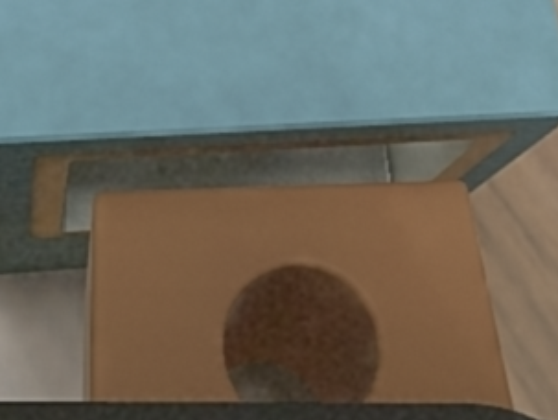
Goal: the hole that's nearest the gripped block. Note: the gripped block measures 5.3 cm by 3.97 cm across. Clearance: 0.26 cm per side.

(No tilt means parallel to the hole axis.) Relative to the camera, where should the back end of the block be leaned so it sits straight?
Away from the camera
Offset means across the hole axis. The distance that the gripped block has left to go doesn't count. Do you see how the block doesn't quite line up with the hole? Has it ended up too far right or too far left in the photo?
It's ended up too far right.
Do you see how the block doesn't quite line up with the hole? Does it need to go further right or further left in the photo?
It needs to go further left.
